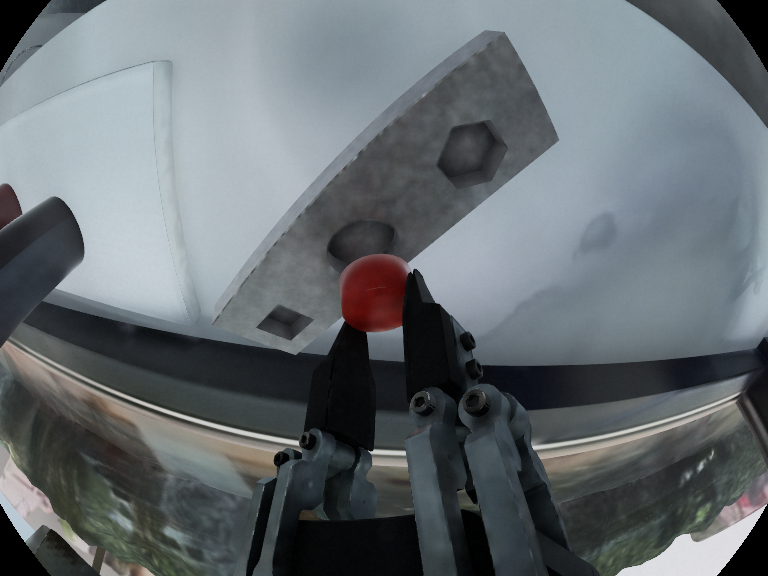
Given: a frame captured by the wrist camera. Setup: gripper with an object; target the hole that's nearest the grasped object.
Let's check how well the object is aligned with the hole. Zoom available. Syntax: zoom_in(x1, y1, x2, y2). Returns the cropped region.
zoom_in(310, 170, 460, 320)
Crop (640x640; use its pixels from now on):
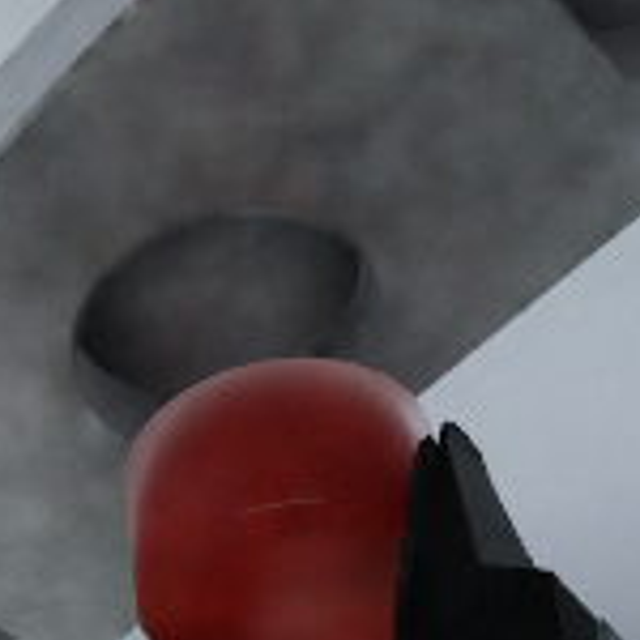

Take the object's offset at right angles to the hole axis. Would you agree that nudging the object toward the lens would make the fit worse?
No

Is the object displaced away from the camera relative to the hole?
Yes

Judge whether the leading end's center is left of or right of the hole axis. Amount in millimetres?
right, 1.2 mm

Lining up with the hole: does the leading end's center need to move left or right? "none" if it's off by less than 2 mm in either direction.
none

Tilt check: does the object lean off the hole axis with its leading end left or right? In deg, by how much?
right, 5 deg

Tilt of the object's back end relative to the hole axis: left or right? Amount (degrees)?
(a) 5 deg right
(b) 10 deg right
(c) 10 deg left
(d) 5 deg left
d

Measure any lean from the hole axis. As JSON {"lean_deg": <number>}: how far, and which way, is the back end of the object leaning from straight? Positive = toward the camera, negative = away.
{"lean_deg": -3}

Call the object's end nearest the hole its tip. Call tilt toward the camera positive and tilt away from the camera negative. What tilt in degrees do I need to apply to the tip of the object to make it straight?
-3°
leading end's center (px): [280, 469]
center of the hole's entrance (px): [230, 342]
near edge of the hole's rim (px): [192, 215]
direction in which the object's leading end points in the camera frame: [-0.16, -0.77, 0.62]
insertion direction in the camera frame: [-0.23, -0.72, 0.66]
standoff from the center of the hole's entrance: 13.4 mm
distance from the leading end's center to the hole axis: 6.4 mm
